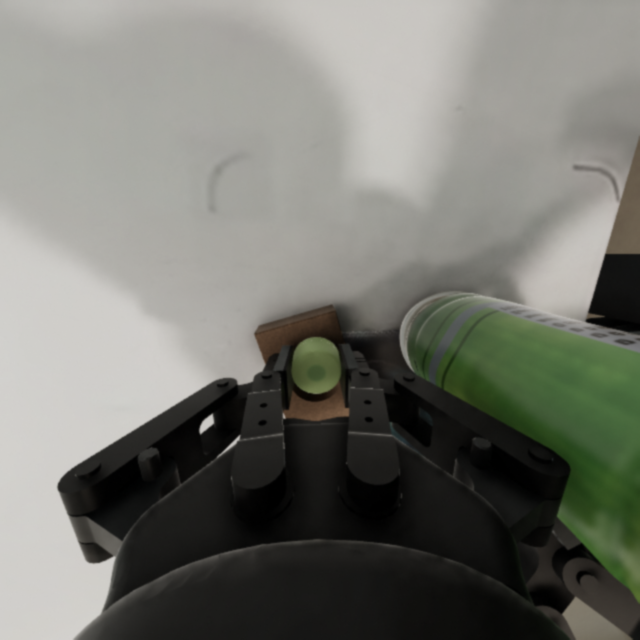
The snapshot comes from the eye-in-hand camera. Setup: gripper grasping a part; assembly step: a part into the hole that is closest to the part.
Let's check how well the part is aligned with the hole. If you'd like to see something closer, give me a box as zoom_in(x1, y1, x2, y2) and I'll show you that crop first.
zoom_in(220, 270, 380, 430)
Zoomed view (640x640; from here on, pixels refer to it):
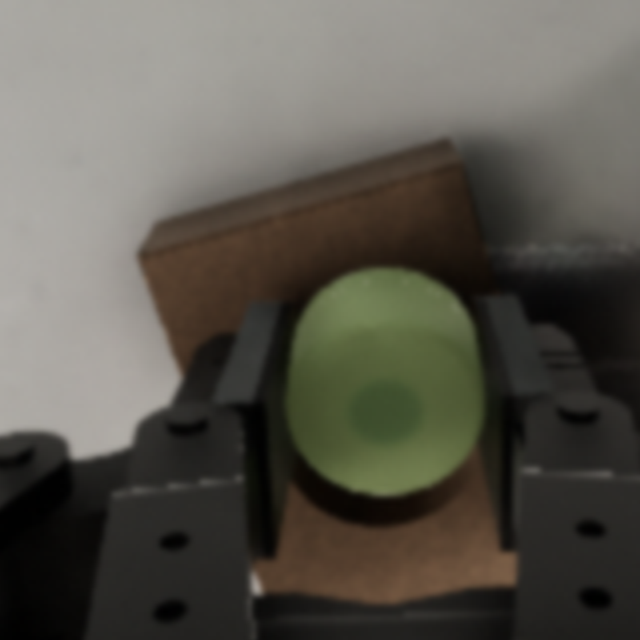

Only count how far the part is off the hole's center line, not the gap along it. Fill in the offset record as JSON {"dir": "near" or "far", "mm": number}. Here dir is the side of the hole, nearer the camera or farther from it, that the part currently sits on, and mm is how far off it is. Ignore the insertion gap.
{"dir": "near", "mm": 17}

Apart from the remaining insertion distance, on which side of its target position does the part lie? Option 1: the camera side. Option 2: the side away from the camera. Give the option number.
1
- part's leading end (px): x=385, y=353
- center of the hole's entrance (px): x=383, y=436
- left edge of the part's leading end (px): x=293, y=363
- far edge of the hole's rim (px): x=395, y=525
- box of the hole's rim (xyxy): [280, 341, 484, 526]
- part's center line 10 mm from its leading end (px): x=385, y=384
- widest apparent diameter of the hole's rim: 205 px
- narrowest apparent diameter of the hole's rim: 184 px
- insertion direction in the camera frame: [-0.07, -0.25, 0.96]
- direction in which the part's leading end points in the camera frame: [-0.02, -0.32, 0.95]
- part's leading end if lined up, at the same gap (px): x=385, y=453
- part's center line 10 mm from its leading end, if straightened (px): x=389, y=380
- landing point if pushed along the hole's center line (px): x=383, y=339
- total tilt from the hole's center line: 5°
